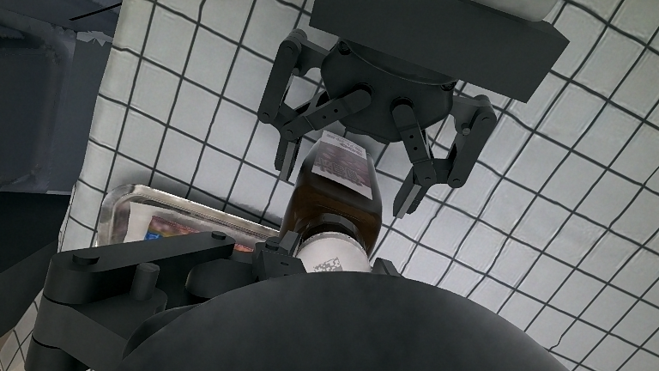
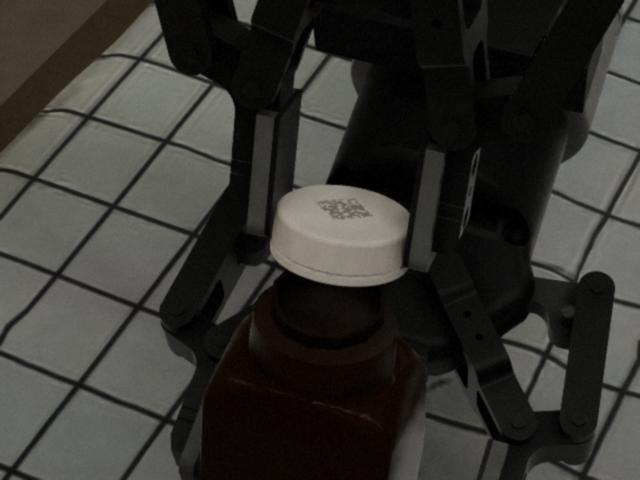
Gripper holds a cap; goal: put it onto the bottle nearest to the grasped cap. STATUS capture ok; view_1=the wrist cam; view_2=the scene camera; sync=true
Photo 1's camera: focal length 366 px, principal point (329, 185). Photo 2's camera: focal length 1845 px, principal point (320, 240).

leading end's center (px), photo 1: (330, 270)
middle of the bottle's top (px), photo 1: (328, 248)
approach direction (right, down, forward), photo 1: [0.07, -0.33, 0.94]
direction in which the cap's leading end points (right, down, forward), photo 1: [-0.01, -0.04, 1.00]
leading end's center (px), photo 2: (339, 254)
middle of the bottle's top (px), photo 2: (328, 296)
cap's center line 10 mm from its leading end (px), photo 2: (344, 221)
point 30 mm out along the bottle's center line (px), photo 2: (333, 217)
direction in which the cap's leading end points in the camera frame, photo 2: [-0.12, 0.90, 0.43]
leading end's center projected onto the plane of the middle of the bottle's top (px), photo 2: (336, 301)
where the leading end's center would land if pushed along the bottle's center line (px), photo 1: (332, 252)
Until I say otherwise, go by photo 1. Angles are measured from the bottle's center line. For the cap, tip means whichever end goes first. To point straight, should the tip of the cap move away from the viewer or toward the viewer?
toward
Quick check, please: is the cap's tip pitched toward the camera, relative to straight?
No
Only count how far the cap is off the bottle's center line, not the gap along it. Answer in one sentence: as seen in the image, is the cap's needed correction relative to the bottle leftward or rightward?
Its needed correction is leftward.
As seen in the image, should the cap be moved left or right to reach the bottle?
Left
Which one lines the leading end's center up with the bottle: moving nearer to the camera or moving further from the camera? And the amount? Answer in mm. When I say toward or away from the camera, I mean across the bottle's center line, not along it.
1.7 mm nearer
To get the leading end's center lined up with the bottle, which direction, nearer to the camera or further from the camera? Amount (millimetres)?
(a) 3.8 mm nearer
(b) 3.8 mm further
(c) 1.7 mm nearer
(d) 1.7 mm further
c
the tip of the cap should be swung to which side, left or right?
right
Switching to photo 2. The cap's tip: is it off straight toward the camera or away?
Toward, by 17°.
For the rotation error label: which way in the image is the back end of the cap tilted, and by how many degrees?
Right, 4°
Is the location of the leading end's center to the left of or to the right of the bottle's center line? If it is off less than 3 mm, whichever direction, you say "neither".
neither
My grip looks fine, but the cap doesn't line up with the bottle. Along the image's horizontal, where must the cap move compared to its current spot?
To the left of it.
